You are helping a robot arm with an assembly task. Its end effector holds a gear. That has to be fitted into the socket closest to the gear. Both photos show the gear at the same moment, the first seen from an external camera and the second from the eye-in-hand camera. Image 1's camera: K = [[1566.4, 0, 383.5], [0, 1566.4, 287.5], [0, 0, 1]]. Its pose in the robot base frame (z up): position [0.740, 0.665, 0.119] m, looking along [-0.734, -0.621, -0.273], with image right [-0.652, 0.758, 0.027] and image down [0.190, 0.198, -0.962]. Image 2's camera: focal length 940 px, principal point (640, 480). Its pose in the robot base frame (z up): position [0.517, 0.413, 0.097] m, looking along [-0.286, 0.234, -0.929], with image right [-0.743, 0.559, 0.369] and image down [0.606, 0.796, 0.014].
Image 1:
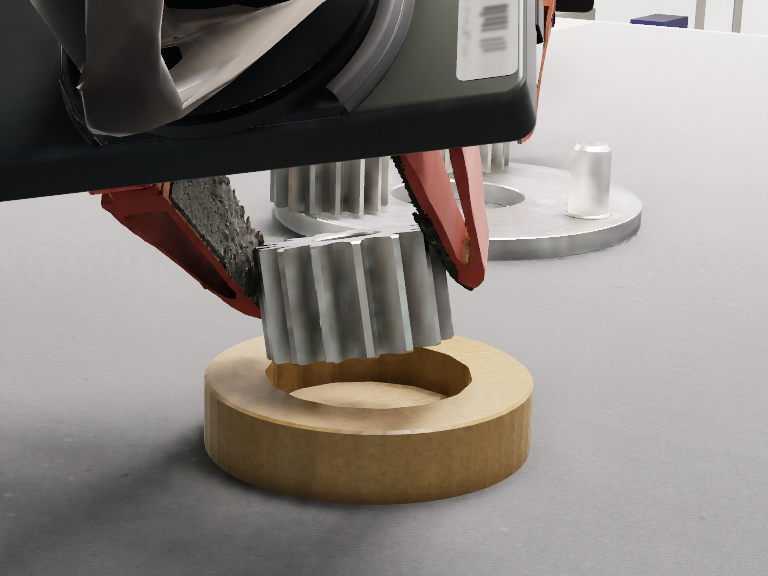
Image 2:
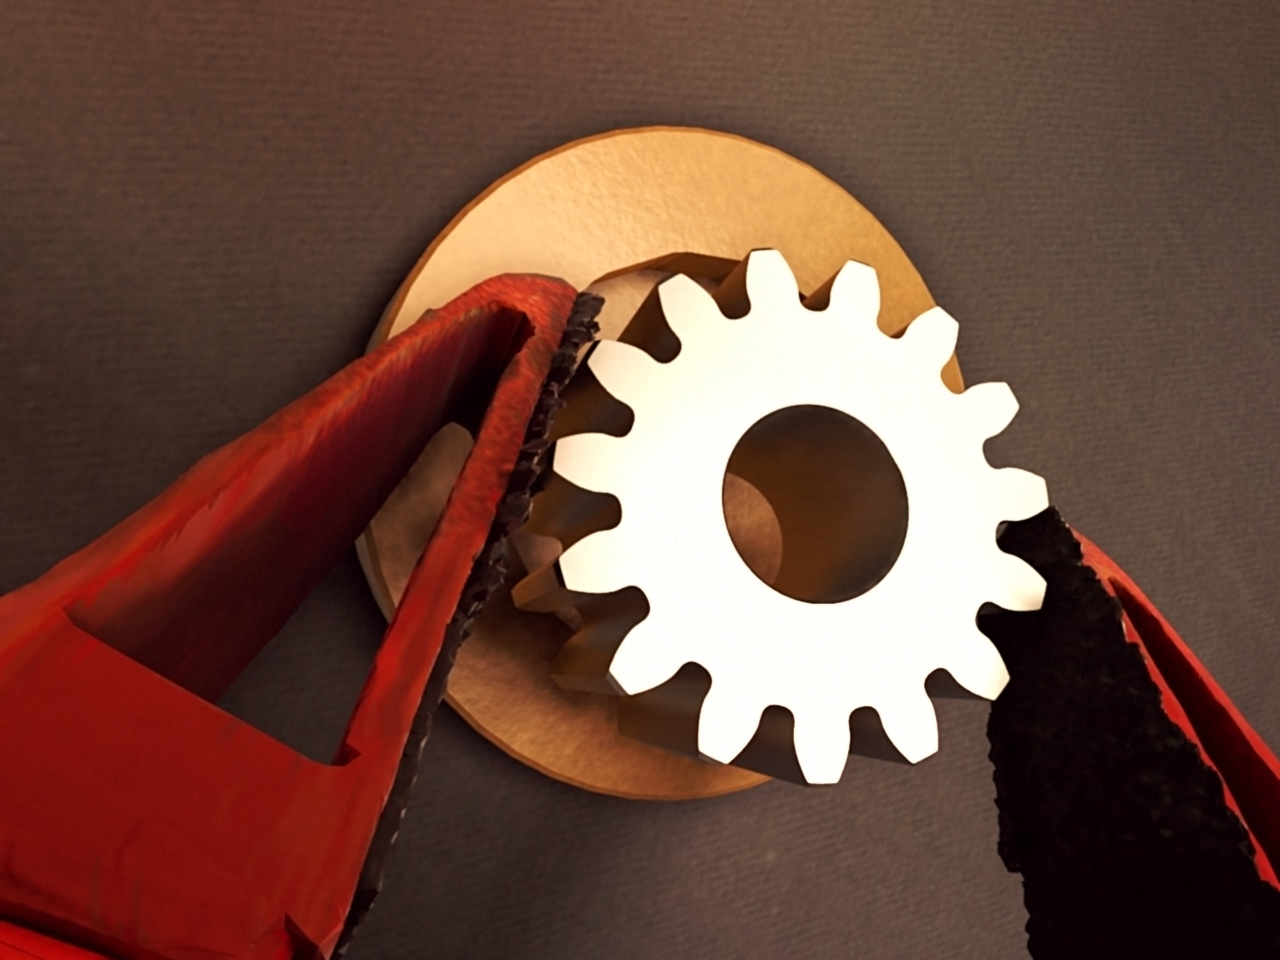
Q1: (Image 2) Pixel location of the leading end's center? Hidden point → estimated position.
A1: (712, 543)
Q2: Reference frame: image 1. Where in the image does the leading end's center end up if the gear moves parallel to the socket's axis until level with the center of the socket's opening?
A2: (360, 384)
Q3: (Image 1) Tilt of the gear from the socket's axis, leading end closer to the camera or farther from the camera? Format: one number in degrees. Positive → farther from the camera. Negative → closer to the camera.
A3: -10
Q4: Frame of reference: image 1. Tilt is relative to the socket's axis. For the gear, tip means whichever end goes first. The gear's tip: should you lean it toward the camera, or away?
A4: away
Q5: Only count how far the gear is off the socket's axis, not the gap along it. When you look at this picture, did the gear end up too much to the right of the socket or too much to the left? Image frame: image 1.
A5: left
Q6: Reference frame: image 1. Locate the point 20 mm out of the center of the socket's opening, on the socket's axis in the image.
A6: (371, 289)
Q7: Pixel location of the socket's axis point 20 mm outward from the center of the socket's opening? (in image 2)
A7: (800, 464)
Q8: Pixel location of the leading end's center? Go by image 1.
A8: (361, 347)
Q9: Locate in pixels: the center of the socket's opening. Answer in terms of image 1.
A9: (369, 372)
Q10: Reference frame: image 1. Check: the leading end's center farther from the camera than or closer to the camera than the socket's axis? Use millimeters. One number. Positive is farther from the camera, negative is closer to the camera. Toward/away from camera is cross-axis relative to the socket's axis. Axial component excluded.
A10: -9
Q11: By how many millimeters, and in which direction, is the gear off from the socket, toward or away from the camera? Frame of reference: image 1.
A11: 9 mm toward the camera
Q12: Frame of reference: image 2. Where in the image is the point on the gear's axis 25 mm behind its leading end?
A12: (816, 502)
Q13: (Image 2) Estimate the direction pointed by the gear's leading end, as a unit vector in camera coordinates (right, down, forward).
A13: [-0.25, 0.19, 0.95]
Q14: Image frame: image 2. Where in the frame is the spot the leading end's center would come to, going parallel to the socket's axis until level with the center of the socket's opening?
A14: (676, 537)
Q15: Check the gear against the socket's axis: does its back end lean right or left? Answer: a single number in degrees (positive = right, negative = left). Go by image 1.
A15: -9
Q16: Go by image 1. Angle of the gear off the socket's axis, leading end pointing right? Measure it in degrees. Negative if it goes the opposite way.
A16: +9
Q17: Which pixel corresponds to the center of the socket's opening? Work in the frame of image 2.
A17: (707, 465)
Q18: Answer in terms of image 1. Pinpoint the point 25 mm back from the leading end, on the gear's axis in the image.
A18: (346, 237)
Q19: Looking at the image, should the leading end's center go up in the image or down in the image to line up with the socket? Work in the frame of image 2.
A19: up
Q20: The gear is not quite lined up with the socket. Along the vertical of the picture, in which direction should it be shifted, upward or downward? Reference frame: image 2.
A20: Upward
